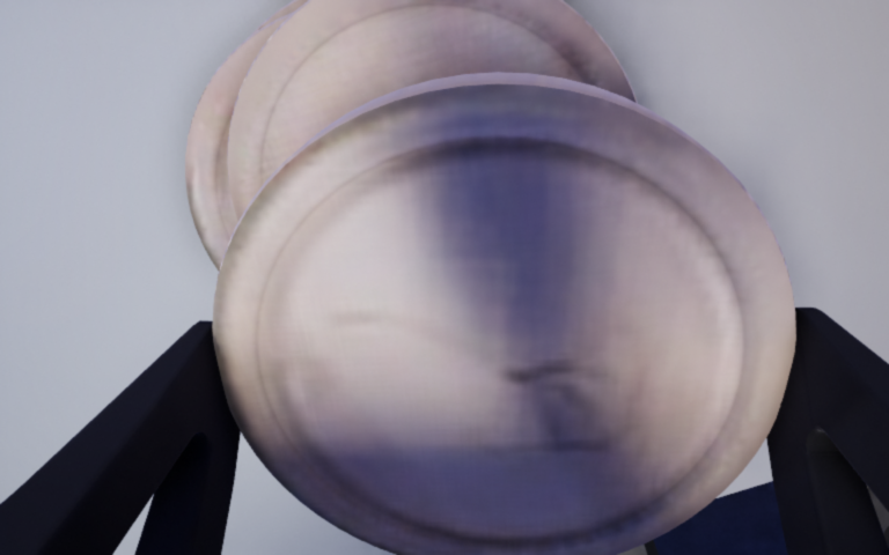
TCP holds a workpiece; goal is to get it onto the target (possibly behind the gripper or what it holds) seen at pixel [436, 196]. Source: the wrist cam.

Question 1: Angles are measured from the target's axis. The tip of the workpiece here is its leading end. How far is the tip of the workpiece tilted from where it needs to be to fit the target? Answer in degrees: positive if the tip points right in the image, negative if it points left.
+4°
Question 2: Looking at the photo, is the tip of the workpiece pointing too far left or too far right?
It's pointing too far right.
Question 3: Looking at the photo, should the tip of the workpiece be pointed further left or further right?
It should be pointed further left.
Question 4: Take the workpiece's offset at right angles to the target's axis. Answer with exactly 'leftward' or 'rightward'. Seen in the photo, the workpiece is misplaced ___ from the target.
rightward
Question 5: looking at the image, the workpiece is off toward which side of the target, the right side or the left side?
the right side
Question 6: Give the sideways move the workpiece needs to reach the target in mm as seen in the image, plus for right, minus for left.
-8 mm
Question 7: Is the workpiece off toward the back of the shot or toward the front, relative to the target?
Toward the back
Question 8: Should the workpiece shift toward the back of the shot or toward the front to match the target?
Toward the front
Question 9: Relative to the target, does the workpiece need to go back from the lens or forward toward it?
Forward toward the lens, 12 mm.
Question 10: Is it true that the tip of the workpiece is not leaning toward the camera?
Yes
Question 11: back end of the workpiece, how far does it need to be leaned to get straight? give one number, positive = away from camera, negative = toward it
+4°
